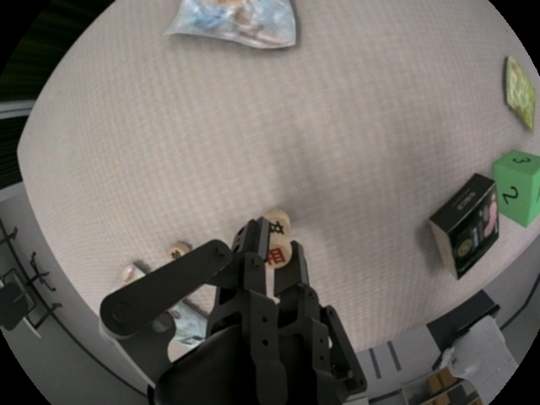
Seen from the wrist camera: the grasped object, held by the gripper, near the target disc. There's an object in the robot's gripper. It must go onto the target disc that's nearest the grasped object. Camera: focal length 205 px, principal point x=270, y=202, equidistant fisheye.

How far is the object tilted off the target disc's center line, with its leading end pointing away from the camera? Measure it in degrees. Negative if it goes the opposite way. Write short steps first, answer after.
If it were straight, the object would be seen about 32° from end-on
It's seen about 42° from end-on
Its back end leans 42 - 32 = 10° farther from the camera, so its leading end points closer to the camera
So: -10
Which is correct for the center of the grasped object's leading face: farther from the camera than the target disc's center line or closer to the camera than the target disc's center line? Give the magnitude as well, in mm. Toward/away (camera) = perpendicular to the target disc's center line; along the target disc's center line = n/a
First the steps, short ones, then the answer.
Leading end at x=273, y=245, target disc at x=275, y=229
Gap along the axis ≈ 31.6 mm
Pushed straight on, it lands at x=274, y=224
Its miss has a component of 4.8 px closer to the camera
Scale that way ≈ 1.11 px/mm
Offset = 4.8 / 1.11 = 4.3 mm
So: Closer, 4.3 mm
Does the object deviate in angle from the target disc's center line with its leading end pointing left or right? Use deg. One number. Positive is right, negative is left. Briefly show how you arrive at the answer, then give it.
Leading end at x=273, y=245
10 mm back along its center line: x=272, y=256
If it were straight, that would be at x=272, y=253
The difference has a component of 0.4 px right
At about 1.61 px/mm, that's 0.4 / 1.61 = 0.2 mm
Its back end leans asin(0.2 / 10) = 1° that way, so its leading end points left
So: -1
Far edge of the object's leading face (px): x=271, y=257
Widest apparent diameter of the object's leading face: 35 px
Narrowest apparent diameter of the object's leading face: 26 px
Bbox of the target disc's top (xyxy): [261, 216, 289, 242]
